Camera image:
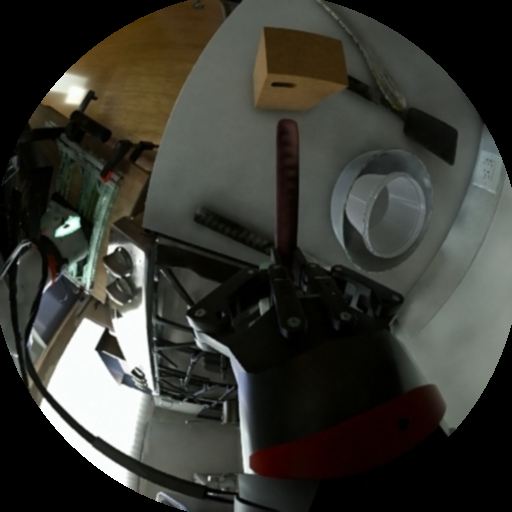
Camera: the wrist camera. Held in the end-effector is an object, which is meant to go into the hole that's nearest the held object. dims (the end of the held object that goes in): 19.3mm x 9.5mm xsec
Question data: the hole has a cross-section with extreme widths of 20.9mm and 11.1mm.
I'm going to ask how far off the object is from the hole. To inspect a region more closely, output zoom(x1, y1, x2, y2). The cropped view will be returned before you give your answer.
zoom(190, 10, 370, 190)
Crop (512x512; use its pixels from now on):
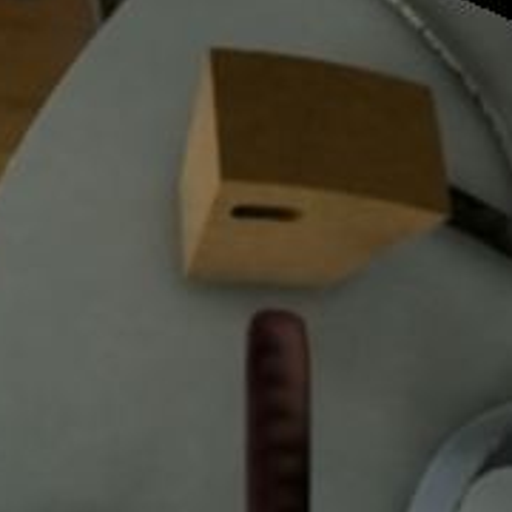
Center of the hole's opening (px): (267, 213)
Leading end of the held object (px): (274, 311)
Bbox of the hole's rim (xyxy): [230, 205, 304, 221]
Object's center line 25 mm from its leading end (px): (277, 390)
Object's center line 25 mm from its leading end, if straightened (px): (277, 391)
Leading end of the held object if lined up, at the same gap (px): (273, 311)

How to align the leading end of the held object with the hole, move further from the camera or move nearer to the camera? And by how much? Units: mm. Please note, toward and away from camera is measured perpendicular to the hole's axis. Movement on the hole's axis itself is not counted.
Hard to tell from this view: probably between 5.0 mm nearer and 6.0 mm further. A closer look or another angle would help.

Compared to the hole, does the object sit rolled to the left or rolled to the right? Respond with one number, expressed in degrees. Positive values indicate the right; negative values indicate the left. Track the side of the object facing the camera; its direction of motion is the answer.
-2

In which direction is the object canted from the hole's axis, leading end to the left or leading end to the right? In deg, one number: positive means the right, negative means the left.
0

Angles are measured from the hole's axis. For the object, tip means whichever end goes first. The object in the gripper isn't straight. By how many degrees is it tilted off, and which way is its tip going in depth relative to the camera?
5°, tip away from the camera

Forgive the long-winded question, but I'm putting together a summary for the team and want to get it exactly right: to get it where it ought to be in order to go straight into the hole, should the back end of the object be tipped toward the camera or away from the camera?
Away
